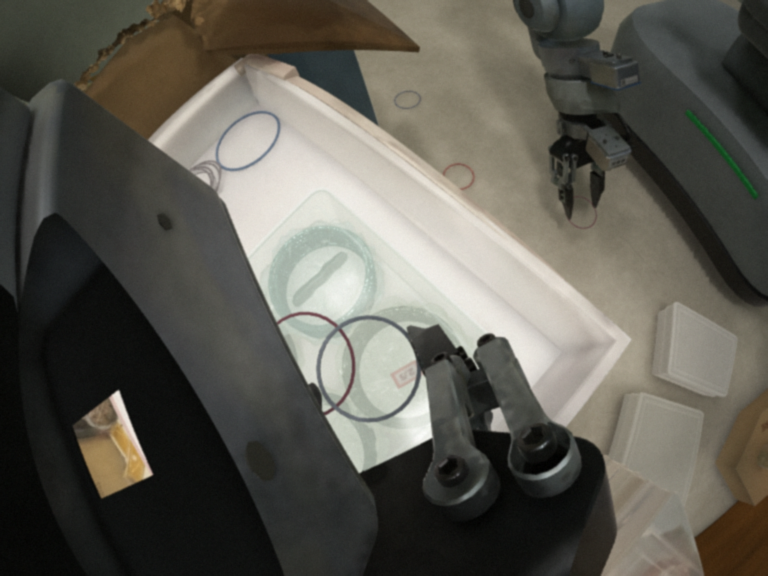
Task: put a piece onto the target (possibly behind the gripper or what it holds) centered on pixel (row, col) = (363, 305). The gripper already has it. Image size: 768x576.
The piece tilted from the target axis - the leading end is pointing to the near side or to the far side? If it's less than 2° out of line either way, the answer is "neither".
neither
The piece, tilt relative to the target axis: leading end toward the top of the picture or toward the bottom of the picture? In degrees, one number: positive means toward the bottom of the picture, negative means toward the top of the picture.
-1
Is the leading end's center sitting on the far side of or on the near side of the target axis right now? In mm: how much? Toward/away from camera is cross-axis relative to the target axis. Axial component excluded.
near side, 32.7 mm
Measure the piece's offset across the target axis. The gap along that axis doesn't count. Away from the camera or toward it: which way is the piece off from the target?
toward
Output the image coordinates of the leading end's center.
[367, 368]
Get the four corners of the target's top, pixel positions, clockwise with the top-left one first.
[319, 181], [520, 362], [305, 552], [161, 353]
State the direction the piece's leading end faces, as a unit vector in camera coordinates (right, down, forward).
[0.19, 0.24, 0.95]
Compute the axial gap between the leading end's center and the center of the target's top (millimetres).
3.4 mm
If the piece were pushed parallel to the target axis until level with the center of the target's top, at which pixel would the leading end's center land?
[369, 369]
